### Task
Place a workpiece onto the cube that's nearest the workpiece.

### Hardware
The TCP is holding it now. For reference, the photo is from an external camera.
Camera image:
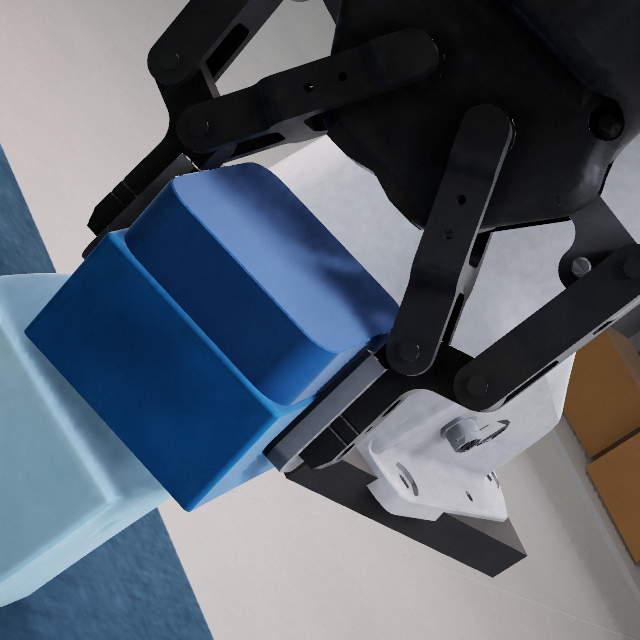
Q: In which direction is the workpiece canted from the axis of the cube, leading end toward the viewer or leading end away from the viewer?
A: away
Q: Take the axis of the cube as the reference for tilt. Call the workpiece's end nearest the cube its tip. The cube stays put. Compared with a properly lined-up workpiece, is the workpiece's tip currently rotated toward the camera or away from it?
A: The tip is rotated 7° away from the camera.
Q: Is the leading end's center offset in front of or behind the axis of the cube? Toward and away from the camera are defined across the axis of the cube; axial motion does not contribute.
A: in front
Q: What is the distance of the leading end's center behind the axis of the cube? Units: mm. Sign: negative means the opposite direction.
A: -4.5
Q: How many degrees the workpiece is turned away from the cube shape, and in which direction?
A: 2° counterclockwise
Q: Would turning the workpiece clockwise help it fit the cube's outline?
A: Yes.
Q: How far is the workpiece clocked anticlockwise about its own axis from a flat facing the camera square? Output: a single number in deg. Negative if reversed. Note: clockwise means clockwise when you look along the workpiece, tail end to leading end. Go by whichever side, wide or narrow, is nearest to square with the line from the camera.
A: -12
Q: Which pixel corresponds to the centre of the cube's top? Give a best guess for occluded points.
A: [99, 375]
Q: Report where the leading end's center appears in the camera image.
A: [159, 398]
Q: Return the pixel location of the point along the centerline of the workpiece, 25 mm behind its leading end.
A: [218, 334]
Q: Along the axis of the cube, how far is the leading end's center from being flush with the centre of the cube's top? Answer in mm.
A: 11.7 mm
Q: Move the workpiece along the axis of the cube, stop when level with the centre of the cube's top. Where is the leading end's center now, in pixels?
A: [125, 422]
